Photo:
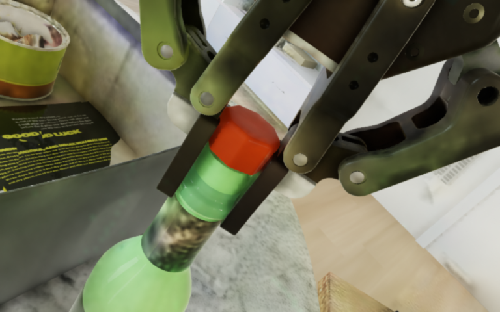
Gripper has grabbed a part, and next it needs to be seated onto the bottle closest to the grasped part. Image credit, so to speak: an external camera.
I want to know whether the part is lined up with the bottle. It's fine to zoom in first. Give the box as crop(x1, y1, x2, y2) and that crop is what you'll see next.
crop(170, 100, 280, 210)
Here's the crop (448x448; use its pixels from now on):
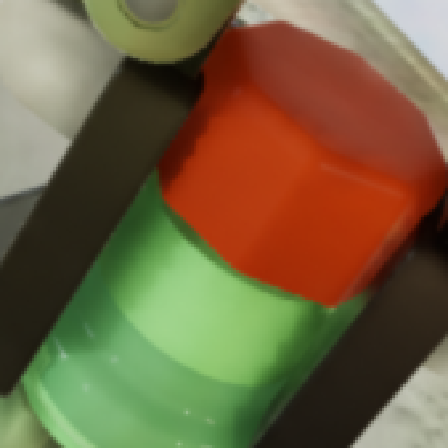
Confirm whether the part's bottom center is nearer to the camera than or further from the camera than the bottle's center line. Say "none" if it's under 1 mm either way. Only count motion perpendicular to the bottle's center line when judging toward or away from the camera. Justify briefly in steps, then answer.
Bottom at [266, 210], bottle at [254, 218]
Gap along the axis ≈ 2.8 mm
Pushed straight on, it lands at [251, 232]
Its miss has a component of 12.6 px nearer to the camera
Scale that way ≈ 5.22 px/mm
Offset = 12.6 / 5.22 = 2.4 mm
Final answer: nearer
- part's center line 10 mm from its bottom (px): [323, 128]
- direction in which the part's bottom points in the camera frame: [-0.52, 0.72, 0.46]
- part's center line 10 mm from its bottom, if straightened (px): [323, 128]
